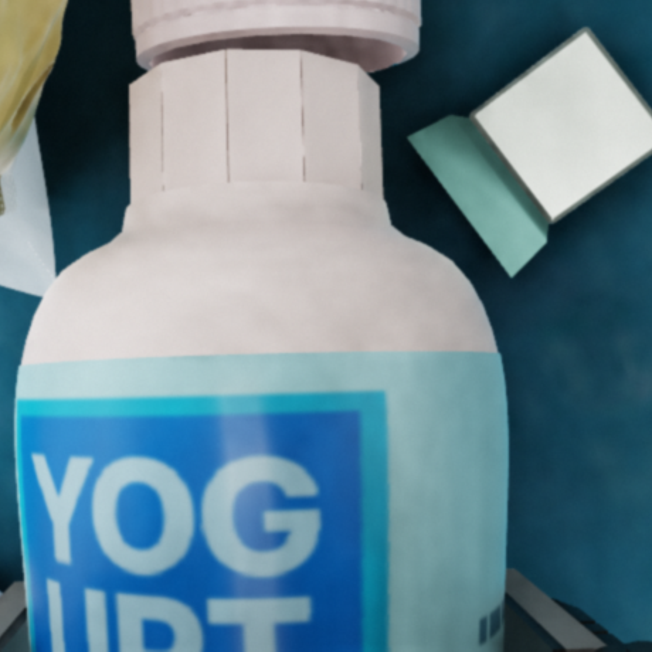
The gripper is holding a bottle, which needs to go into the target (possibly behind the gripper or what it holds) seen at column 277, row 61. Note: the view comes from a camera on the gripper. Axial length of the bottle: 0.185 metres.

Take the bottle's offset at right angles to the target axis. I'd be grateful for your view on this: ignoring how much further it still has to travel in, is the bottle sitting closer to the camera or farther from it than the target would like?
closer
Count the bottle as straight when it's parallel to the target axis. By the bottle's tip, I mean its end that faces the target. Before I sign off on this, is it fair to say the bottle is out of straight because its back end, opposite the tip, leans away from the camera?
No
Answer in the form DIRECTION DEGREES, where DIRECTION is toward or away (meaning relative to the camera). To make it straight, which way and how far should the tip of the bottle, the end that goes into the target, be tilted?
toward 11.1
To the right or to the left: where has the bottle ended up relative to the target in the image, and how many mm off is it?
To the left, 4 mm
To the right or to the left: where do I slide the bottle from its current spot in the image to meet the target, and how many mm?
To the right, 4 mm
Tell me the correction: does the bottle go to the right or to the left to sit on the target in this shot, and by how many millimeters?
To the right, 4 millimeters
